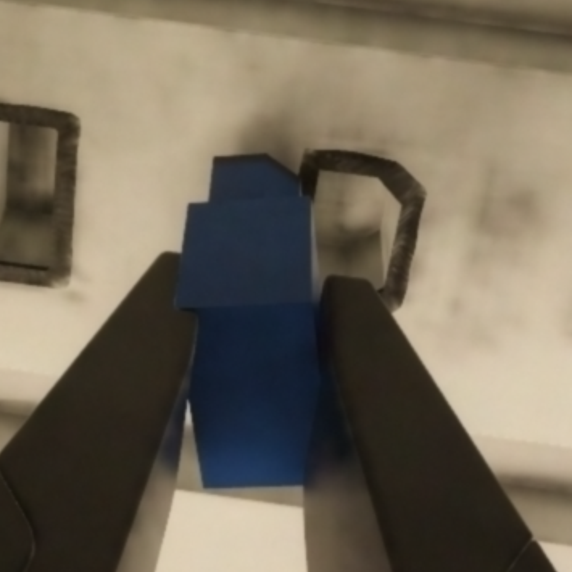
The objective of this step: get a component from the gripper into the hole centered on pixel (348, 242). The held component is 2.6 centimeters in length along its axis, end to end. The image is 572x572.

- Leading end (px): (263, 223)
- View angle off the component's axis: 35.7 degrees
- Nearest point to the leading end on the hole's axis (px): (349, 262)
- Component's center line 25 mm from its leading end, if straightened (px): (252, 389)
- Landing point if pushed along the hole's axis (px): (264, 204)
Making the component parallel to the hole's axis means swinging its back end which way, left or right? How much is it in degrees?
Left, 0.5 degrees
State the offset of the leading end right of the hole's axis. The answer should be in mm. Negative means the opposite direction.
-9
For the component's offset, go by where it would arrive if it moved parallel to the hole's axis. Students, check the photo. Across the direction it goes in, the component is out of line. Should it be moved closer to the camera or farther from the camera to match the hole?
Farther
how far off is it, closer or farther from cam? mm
closer, 5 mm
